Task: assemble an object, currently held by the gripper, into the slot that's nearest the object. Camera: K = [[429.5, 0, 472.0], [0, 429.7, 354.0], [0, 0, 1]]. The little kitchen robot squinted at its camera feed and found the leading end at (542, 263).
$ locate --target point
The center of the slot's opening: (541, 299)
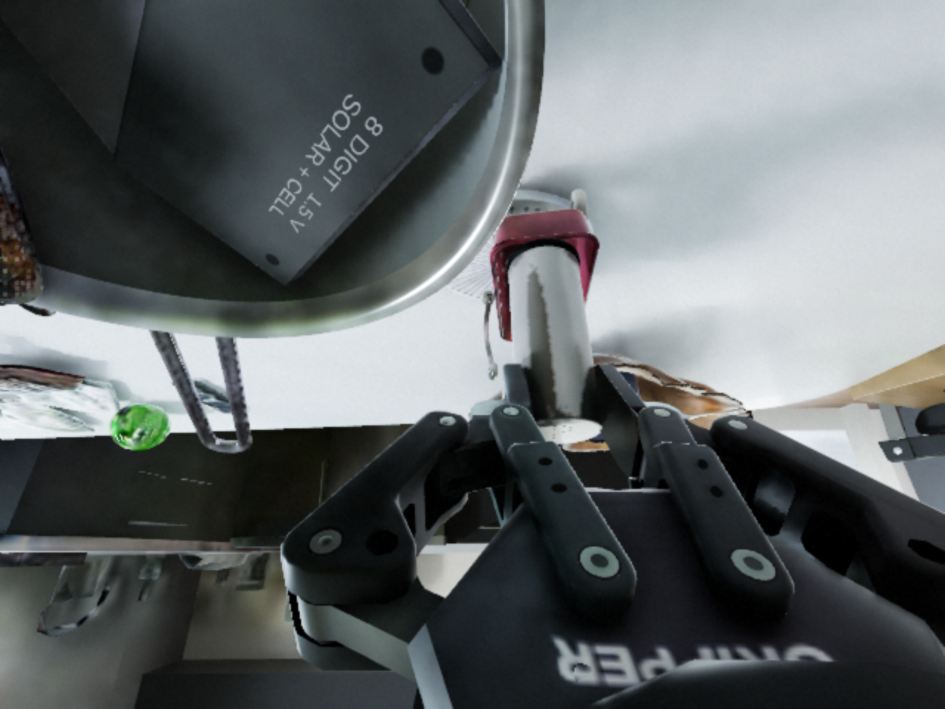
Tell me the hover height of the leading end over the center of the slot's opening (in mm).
2 mm
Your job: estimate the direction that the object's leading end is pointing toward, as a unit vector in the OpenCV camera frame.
[0.00, -0.88, 0.48]
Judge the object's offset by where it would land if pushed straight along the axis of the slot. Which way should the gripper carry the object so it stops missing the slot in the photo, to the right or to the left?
It should carry it to the left.
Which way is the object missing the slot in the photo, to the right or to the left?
It's missing it to the right.
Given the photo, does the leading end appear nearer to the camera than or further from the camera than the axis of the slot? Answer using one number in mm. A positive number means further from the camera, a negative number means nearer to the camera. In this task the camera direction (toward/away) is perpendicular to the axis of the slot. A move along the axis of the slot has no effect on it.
-35
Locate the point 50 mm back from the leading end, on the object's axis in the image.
(552, 357)
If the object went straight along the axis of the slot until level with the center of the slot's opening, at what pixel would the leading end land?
(542, 260)
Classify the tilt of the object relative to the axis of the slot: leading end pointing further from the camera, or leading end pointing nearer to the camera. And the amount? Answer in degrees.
Further, 4°
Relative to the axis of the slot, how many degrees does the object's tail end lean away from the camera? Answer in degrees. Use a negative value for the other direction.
-4
